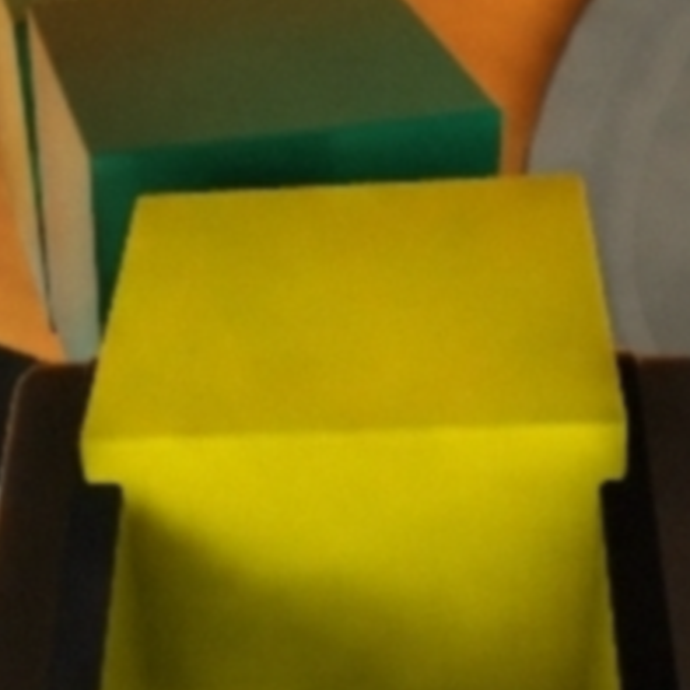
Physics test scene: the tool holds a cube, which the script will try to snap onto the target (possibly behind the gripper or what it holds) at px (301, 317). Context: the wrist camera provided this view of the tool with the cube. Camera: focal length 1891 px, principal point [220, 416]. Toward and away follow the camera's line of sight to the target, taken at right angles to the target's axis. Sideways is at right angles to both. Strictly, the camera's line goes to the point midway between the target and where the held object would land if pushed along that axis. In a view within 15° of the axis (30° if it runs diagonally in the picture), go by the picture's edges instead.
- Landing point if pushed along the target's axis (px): [334, 317]
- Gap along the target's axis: 8.0 mm
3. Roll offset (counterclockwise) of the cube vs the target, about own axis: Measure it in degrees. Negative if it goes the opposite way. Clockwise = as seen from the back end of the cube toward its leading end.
4
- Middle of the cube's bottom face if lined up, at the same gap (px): [332, 374]
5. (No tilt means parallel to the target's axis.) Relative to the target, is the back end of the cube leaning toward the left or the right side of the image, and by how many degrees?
Toward the left side, 16 degrees
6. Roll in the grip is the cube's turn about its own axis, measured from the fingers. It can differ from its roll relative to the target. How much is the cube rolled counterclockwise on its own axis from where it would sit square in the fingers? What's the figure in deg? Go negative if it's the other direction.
1
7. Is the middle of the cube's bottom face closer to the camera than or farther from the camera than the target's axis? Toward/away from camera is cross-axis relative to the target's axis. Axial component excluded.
Farther
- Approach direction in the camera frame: [-0.23, -0.53, 0.81]
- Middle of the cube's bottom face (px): [366, 373]
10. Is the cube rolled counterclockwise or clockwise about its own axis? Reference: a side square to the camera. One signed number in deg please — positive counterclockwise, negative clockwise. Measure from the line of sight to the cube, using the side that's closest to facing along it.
3
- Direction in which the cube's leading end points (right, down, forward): [0.07, -0.56, 0.83]
